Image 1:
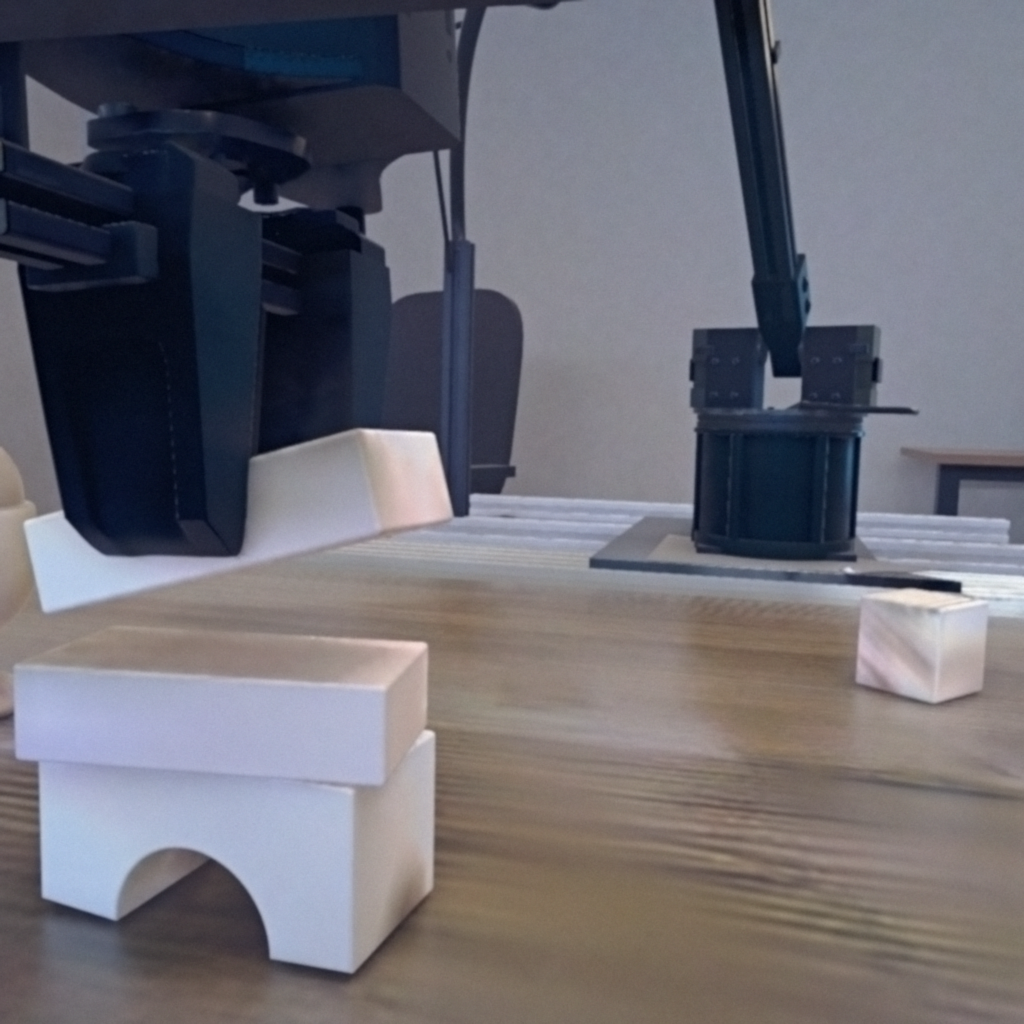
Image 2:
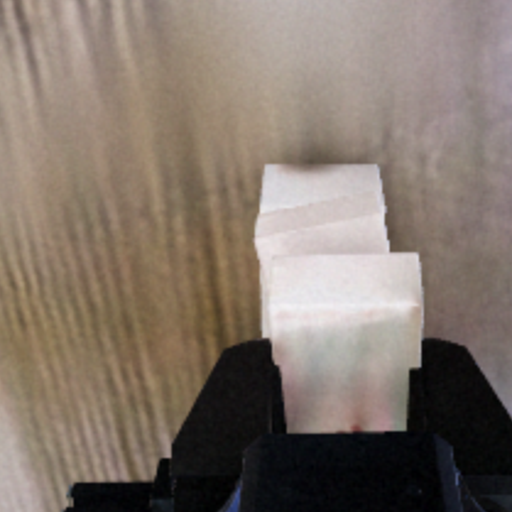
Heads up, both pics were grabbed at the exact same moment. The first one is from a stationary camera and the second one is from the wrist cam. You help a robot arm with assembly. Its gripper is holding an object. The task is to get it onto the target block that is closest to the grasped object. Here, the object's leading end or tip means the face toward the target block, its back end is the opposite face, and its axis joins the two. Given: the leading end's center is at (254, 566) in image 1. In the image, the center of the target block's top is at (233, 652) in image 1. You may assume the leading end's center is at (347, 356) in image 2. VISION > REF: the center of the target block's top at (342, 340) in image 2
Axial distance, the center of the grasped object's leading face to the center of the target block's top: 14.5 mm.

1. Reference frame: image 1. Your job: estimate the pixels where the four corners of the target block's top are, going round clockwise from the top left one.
(7, 664), (111, 624), (430, 641), (387, 687)
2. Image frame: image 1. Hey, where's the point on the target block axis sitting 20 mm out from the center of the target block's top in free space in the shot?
(233, 530)
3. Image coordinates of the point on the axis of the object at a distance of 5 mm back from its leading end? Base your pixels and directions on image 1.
(247, 536)
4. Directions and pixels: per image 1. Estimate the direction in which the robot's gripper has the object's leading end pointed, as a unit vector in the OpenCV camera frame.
[0.22, 0.97, -0.01]
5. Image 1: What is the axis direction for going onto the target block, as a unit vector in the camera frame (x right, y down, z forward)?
[-0.02, 0.99, 0.10]
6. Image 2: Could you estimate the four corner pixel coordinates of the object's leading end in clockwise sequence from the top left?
(271, 254), (418, 250), (410, 442), (289, 443)
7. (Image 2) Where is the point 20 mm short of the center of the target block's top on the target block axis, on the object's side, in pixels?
(345, 387)
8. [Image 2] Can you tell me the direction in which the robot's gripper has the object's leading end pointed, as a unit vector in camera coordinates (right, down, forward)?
[0.05, -0.68, 0.73]
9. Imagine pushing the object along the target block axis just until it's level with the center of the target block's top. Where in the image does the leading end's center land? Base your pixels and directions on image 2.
(345, 324)
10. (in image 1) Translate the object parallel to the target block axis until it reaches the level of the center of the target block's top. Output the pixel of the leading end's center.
(254, 655)
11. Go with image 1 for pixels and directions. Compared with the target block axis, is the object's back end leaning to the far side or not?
yes
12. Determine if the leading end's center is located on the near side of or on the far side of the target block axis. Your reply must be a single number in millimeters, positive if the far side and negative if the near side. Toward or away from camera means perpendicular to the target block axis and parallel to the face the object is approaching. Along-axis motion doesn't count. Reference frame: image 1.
-2.9
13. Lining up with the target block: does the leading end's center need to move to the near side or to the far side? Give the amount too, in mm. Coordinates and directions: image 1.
far side, 2.9 mm
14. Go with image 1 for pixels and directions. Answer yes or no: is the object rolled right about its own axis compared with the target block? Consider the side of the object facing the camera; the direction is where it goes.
no
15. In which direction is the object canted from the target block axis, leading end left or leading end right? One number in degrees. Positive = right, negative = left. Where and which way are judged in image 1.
12
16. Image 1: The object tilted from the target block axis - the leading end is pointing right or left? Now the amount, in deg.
right, 12°
